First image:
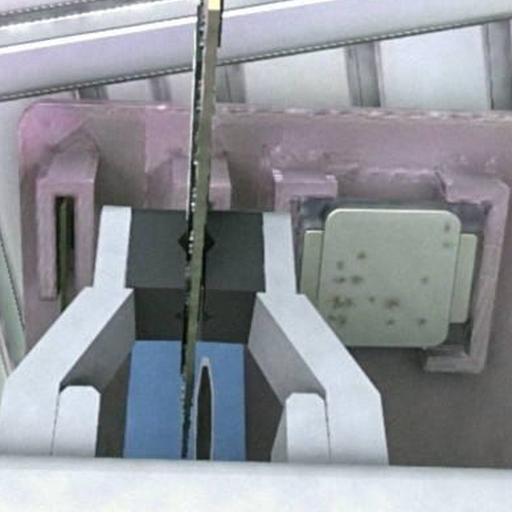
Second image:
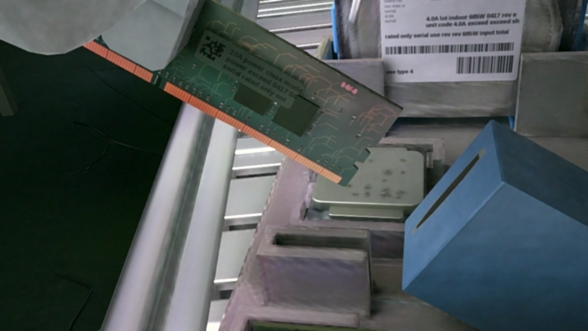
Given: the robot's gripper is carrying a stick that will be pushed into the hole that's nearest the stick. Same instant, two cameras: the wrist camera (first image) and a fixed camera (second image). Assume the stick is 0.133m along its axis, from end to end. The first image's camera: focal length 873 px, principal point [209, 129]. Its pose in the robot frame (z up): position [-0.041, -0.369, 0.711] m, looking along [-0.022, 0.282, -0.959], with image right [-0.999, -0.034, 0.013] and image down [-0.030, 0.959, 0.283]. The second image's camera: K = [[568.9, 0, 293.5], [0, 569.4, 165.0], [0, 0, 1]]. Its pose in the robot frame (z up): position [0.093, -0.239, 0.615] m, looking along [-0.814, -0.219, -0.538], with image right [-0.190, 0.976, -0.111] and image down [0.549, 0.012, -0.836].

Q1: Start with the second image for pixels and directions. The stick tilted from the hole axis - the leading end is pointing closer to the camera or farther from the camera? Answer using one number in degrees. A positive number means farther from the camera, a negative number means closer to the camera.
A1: 0
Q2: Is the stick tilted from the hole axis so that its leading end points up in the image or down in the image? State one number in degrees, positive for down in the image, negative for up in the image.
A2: 1
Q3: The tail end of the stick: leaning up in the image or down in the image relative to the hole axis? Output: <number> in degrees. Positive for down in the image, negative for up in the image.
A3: -1
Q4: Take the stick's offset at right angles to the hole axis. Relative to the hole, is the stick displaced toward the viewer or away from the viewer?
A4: Toward the viewer
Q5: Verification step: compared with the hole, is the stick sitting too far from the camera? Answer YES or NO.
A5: NO
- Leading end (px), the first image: [185, 392]
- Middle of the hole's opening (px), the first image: [204, 421]
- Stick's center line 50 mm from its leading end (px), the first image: [192, 284]
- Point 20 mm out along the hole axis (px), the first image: [206, 388]
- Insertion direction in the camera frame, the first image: [-0.04, 0.66, 0.75]
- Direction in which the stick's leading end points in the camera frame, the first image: [-0.05, 0.64, 0.76]
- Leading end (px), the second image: [372, 149]
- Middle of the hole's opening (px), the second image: [446, 193]
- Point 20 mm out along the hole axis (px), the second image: [387, 162]
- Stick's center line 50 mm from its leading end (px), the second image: [212, 60]
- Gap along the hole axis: 27.0 mm
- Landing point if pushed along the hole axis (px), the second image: [455, 193]
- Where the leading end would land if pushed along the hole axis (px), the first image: [184, 438]
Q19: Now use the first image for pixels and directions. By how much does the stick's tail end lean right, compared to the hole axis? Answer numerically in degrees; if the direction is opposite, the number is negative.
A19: 1
